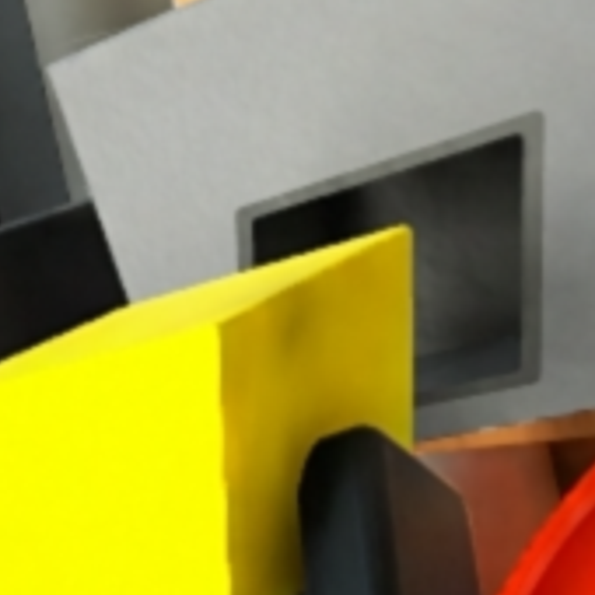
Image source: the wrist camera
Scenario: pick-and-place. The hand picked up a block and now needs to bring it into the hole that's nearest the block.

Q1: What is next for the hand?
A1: Shift the block 0.0036 m up in the image. Then push it straight in.
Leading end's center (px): (261, 391)
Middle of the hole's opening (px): (380, 291)
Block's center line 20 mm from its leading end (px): (168, 451)
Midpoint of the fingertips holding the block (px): (177, 523)
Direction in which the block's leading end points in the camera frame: [0.52, -0.24, 0.82]
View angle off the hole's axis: 27°
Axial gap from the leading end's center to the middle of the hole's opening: 0.0328 m
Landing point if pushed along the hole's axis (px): (375, 316)
